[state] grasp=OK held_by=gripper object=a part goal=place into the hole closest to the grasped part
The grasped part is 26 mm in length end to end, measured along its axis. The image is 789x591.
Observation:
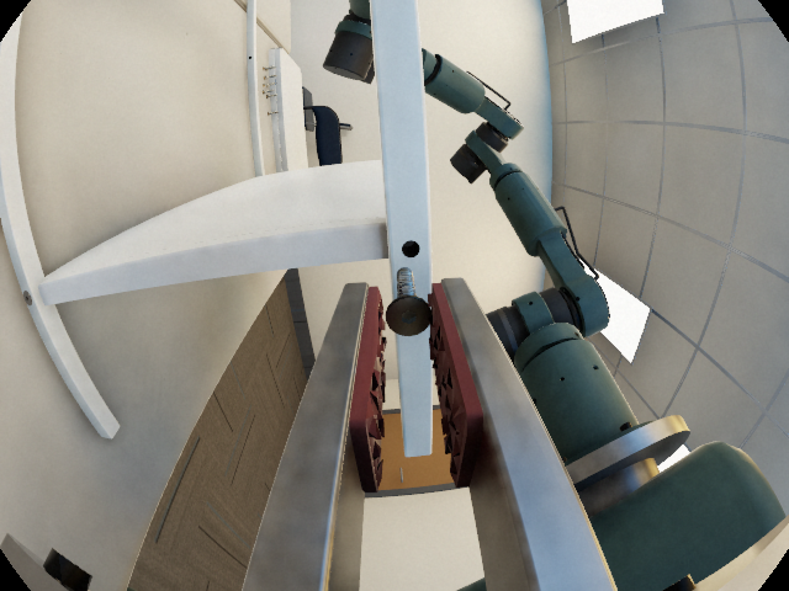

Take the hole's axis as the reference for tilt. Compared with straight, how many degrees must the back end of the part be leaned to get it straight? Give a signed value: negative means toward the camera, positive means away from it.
+2°
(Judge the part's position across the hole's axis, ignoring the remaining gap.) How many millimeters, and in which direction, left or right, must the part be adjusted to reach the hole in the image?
4.2 mm, right
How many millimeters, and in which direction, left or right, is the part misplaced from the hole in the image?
4.2 mm, left
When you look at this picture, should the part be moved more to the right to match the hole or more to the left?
right
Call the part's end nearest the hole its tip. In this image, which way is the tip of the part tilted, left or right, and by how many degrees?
Right, 3 degrees
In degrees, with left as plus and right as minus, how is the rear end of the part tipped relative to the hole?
+3°
